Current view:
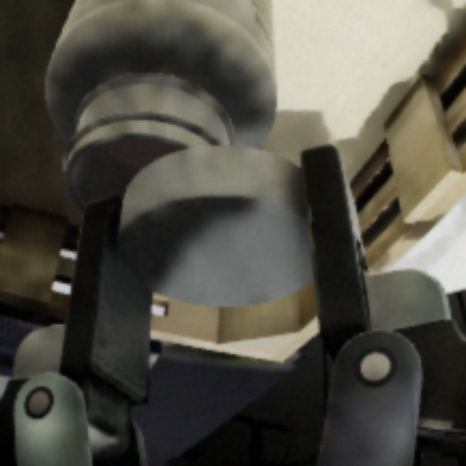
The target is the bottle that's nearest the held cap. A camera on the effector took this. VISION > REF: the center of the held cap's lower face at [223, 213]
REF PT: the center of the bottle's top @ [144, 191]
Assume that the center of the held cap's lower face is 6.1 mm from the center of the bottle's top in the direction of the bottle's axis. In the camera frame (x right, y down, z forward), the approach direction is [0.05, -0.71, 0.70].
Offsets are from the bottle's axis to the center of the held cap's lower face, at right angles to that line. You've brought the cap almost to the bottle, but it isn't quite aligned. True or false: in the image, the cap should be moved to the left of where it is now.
True
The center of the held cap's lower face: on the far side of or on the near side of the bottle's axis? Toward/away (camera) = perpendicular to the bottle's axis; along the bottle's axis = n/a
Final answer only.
near side
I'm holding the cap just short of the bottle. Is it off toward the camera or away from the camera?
It's off toward the camera.
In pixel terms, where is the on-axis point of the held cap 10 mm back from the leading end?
[222, 255]
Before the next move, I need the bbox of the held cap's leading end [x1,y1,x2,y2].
[123, 144, 324, 266]
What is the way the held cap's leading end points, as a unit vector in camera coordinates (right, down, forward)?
[0.03, -0.72, 0.69]
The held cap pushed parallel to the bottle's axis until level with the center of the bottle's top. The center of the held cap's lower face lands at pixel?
[224, 190]
